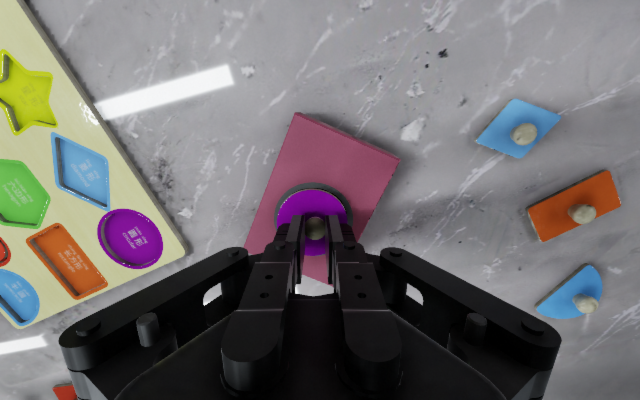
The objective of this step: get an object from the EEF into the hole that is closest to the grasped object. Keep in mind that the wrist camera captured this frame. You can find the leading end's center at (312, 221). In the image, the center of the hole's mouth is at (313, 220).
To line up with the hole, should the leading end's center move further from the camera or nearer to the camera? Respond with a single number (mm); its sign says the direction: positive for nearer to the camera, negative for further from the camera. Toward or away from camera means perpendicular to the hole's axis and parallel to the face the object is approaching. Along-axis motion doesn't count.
-1.2
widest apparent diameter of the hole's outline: 69 px
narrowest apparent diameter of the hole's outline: 63 px
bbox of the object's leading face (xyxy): [277, 188, 346, 253]
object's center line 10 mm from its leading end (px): (311, 228)
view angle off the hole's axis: 22 degrees
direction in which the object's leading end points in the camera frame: [-0.01, -0.29, 0.96]
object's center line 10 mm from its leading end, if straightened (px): (310, 228)
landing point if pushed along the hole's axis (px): (312, 218)
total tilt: 3 degrees
